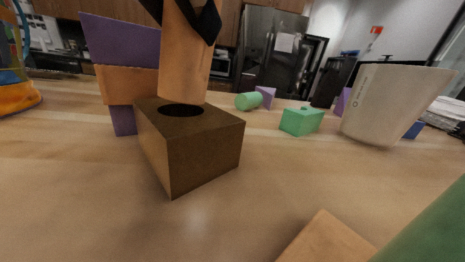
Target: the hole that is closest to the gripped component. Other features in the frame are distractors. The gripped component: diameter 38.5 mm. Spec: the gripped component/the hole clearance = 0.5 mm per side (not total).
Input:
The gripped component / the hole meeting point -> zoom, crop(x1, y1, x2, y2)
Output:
crop(70, 0, 240, 170)
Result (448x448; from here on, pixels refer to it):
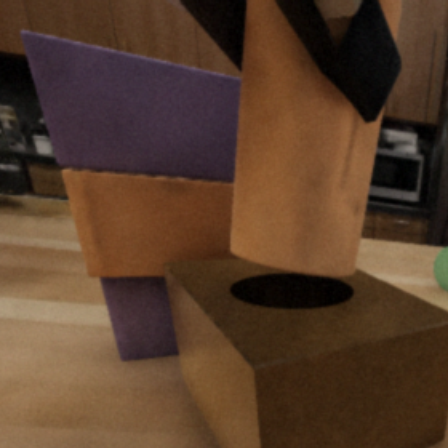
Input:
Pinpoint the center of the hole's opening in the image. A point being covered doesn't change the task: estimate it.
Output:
[295, 288]
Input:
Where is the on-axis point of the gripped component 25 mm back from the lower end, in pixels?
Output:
[306, 181]
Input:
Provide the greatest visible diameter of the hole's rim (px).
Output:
125
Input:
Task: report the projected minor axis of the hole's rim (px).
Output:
36
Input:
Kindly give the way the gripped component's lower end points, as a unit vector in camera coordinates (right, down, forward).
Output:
[-0.24, 0.92, 0.32]
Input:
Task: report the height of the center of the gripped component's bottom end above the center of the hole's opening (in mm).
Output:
9
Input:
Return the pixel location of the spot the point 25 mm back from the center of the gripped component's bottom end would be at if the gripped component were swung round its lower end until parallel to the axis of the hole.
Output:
[293, 179]
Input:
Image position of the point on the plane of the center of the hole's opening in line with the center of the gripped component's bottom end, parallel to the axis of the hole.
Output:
[296, 288]
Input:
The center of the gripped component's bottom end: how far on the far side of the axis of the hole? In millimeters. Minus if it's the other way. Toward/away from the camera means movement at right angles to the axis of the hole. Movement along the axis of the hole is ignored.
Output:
0
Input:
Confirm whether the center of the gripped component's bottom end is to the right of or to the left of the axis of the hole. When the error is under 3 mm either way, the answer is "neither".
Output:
neither
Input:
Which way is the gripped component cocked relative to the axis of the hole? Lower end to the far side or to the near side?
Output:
Near side
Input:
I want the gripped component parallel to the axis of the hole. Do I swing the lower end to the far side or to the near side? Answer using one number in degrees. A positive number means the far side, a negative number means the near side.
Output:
3
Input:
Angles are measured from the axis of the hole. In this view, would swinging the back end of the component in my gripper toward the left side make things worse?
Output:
No
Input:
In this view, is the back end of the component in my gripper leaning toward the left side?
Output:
No
